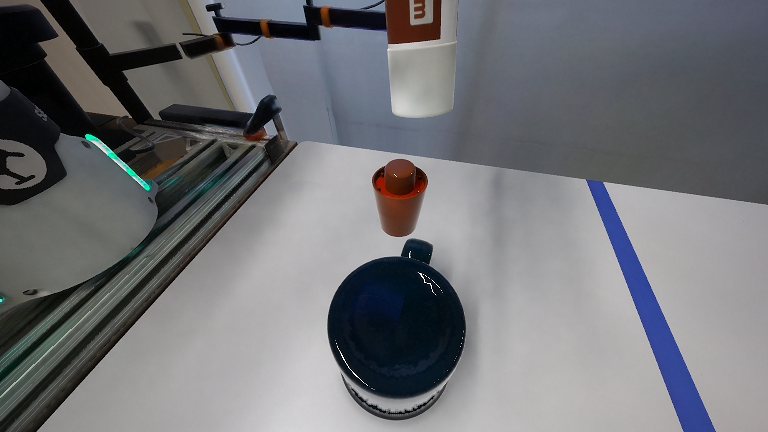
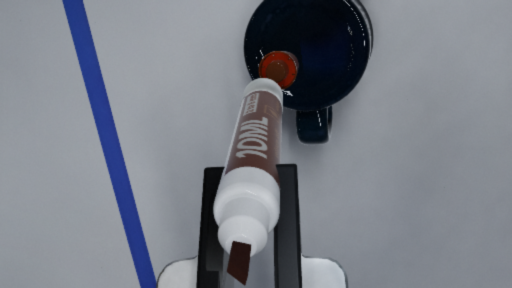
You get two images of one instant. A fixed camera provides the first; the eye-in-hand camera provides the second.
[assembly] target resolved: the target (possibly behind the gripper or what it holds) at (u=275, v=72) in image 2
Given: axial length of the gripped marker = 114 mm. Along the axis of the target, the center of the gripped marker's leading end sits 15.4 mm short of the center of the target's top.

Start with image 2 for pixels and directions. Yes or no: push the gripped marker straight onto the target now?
No. Swing the gripped marker's back end 9° left and 8° up in the image, pivoting on its leading end. Move the gripped marker 3 mm right and 9 mm up in the image. Then push it straight on.
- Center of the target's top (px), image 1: [400, 166]
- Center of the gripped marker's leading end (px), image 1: [422, 109]
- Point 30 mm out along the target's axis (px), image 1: [403, 62]
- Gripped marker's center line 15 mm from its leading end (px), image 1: [421, 48]
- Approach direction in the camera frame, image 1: [0.02, 0.67, 0.74]
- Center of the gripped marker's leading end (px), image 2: [263, 96]
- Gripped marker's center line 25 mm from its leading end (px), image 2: [260, 117]
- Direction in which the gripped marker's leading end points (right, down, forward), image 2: [0.06, -0.43, 0.90]
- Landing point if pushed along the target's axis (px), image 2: [269, 90]
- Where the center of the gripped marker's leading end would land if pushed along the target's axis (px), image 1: [417, 154]
